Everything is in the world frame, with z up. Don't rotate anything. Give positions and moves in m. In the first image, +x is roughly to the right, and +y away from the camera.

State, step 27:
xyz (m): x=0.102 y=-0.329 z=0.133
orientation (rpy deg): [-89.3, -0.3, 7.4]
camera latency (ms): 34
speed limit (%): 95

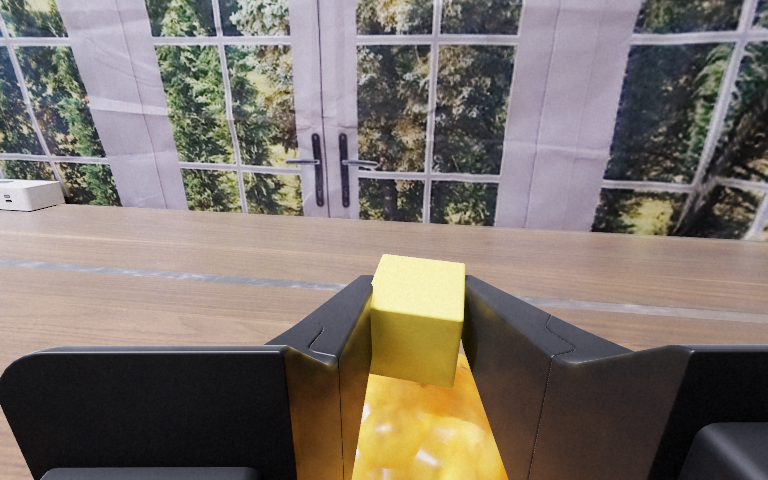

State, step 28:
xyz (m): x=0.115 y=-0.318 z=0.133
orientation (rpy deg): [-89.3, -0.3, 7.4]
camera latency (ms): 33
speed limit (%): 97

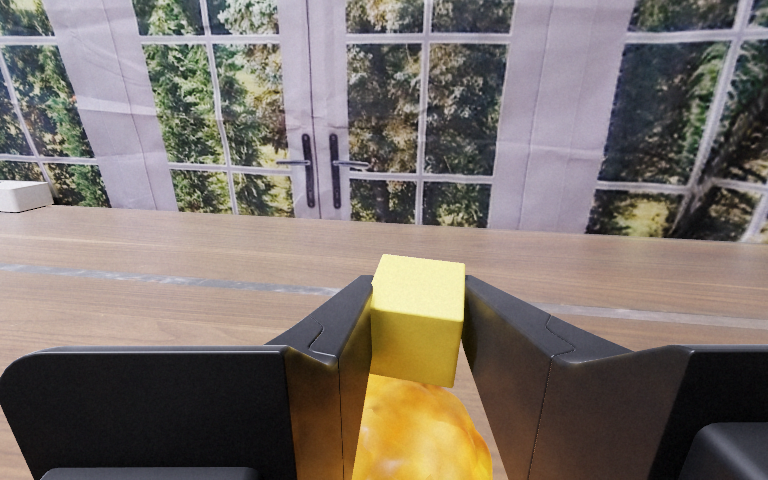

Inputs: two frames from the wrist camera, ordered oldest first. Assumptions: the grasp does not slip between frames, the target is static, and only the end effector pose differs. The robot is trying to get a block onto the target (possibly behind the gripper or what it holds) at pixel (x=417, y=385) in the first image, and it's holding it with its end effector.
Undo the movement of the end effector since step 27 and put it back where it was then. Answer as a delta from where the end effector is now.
x=-0.013 y=-0.011 z=0.000
